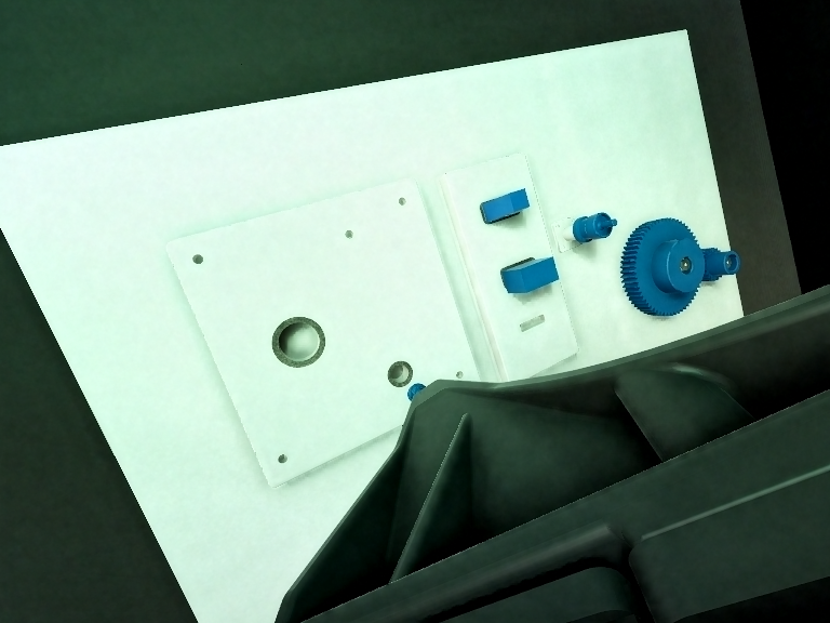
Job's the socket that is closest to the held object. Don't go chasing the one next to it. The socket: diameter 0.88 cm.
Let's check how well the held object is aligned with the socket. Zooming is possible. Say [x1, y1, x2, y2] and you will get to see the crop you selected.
[350, 330, 460, 440]
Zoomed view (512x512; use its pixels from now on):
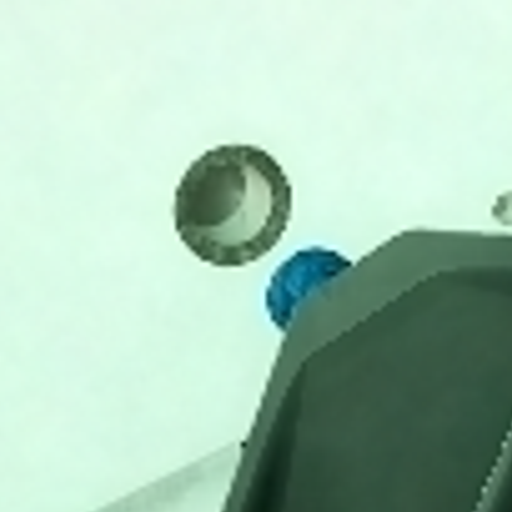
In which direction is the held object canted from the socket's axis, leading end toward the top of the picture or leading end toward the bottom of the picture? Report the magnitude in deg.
Unclear from this view: somewhere between 31 degrees up and 11 degrees down. I'd look again from closer, or from another side.
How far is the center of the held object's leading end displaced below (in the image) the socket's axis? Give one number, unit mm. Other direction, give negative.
1.5
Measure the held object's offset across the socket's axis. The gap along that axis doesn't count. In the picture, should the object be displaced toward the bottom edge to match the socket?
No
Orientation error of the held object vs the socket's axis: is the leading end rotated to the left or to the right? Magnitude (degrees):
Can't tell exactly from this view: probably between 19 degrees left and 23 degrees right. A closer look or another angle would help.
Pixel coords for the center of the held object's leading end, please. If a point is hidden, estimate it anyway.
(309, 292)
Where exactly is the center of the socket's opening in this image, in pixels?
(233, 205)
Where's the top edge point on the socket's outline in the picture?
(233, 162)
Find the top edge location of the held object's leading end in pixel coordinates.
(310, 244)
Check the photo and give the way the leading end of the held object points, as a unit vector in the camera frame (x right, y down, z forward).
[-0.32, -0.05, 0.95]
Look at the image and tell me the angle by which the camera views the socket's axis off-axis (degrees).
20
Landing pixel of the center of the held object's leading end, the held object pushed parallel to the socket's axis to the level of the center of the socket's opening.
(215, 221)
